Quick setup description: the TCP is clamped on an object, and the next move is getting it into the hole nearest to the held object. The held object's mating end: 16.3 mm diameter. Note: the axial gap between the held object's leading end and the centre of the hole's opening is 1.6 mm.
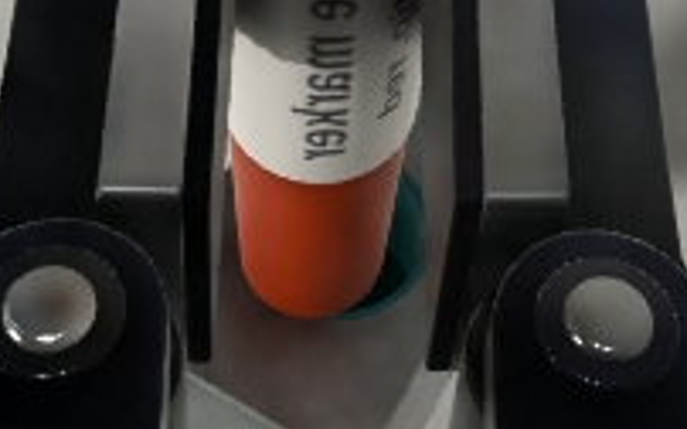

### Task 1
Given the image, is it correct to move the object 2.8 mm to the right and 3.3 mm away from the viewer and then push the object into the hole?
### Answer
Yes. It's already straight, so go ahead.

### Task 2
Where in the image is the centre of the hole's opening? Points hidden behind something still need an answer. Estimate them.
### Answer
(339, 229)

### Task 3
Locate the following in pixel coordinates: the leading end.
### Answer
(312, 250)

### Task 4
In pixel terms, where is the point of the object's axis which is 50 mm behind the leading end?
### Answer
(324, 11)

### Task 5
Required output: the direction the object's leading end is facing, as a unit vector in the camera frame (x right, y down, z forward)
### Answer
[-0.06, 0.61, 0.79]

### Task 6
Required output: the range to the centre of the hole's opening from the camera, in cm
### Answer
18.2 cm

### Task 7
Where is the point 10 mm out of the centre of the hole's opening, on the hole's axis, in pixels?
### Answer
(342, 190)

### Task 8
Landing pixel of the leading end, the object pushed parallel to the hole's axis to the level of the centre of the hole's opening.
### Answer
(311, 256)
